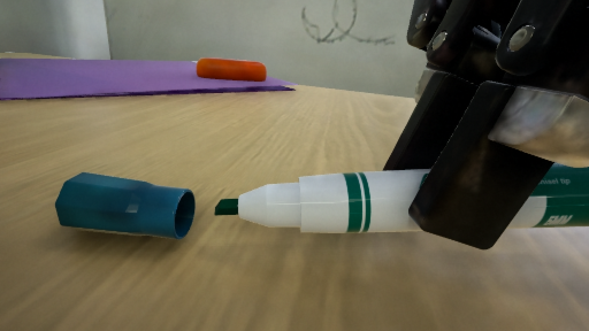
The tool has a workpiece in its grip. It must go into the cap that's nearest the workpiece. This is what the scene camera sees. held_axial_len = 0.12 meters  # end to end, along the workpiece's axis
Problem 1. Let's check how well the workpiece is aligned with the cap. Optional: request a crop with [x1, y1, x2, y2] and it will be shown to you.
[170, 110, 340, 280]
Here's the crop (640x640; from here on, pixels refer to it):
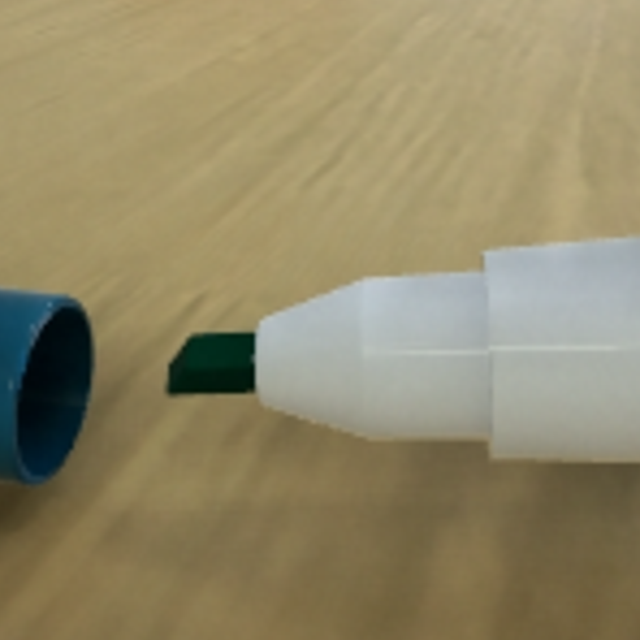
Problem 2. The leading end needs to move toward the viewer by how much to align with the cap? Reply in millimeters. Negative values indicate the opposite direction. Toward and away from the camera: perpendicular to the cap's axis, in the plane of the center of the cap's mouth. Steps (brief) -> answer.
Leading end at [163, 371], cap at [56, 390]
Gap along the axis ≈ 8.4 mm
Pushed straight in, it lands at [56, 358]
Its miss has a component of 6.1 px toward the viewer
Scale that way ≈ 5.3 px/mm
Offset = 6.1 / 5.3 = 1.2 mm
Answer: -1.2
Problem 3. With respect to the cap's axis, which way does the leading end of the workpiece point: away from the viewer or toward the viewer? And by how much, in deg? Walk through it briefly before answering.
If it were straight, the workpiece would be seen about 72° from end-on
It's seen about 77° from end-on
Its back end leans 77 - 72 = 5° away from the viewer, so its leading end points toward the viewer
Answer: toward, 5 degrees
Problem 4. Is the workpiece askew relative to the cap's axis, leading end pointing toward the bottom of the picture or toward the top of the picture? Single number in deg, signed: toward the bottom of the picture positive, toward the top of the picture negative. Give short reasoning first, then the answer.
Leading end at [163, 371]
30 mm back along its center line: [556, 356]
If it were straight, that would be at [556, 419]
The difference has a component of 64.0 px toward the top of the picture
At about 13.4 px/mm, that's 64.0 / 13.4 = 4.8 mm
Its back end leans asin(4.8 / 30) = 9° that way, so its leading end points toward the bottom of the picture
Answer: +9
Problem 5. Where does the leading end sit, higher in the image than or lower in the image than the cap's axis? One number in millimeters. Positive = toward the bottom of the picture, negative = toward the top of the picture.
-2.4
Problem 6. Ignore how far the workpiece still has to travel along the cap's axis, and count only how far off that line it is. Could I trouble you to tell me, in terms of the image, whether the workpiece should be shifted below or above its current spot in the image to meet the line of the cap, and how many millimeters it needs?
Below, 2.4 mm
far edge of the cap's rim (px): [88, 393]
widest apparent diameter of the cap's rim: 172 px
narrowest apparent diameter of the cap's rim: 68 px
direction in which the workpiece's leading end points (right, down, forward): [-1.00, 0.03, -0.03]
